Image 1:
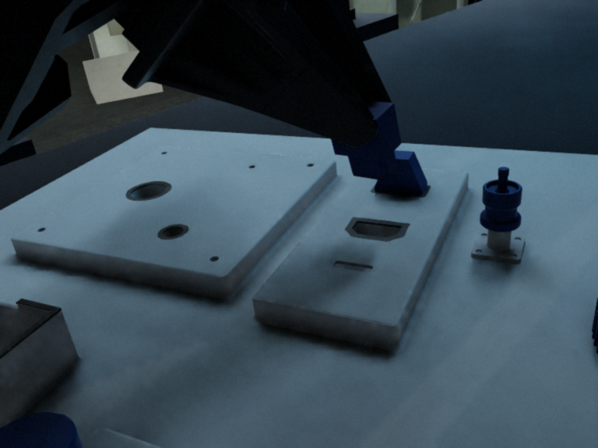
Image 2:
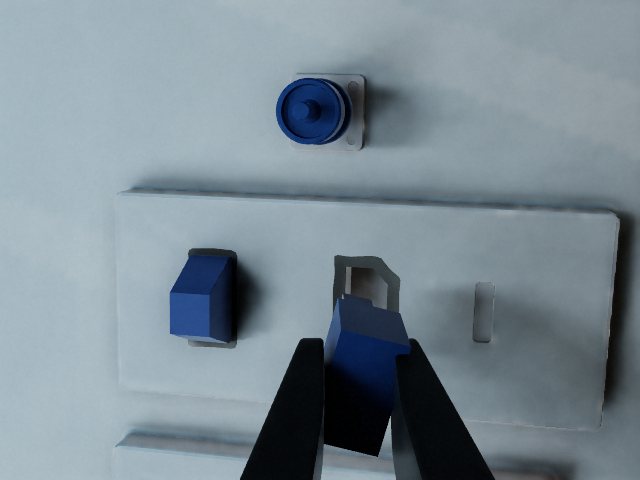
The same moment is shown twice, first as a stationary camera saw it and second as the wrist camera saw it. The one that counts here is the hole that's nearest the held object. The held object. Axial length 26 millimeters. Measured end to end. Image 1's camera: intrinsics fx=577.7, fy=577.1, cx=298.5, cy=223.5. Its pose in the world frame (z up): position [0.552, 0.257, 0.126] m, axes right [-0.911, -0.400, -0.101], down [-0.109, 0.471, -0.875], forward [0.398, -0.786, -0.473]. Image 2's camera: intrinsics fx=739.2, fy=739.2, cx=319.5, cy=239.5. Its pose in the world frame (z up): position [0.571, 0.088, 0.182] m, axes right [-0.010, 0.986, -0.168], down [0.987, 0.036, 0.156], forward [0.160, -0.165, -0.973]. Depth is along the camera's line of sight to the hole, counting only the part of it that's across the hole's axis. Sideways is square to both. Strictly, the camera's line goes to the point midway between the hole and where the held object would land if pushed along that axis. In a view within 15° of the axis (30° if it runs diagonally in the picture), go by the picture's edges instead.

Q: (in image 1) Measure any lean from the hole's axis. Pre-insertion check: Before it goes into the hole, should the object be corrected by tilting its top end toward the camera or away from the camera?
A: Its top end should be tilted 7.3° away from the camera.

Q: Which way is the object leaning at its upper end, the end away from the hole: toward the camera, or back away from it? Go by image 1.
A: Toward the camera

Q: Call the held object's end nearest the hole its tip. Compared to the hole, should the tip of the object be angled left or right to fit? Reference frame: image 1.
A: Left.

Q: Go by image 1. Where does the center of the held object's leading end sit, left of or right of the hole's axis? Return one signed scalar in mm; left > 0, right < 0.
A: 0
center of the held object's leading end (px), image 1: (373, 172)
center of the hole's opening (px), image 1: (375, 229)
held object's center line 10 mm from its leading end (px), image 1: (368, 149)
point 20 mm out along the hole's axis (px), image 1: (373, 182)
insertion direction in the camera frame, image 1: [0.10, 0.88, 0.47]
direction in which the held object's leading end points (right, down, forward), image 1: [0.25, 0.79, 0.56]
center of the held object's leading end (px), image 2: (351, 335)
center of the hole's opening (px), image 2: (365, 306)
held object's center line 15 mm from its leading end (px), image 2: (354, 366)
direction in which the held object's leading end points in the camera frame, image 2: [0.00, -0.26, 0.97]
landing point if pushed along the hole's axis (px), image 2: (364, 306)
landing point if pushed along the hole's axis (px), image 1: (375, 229)

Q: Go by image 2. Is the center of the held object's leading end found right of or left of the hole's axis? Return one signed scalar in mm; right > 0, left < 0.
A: 0

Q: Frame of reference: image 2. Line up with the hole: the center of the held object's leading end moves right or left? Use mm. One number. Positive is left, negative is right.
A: 0
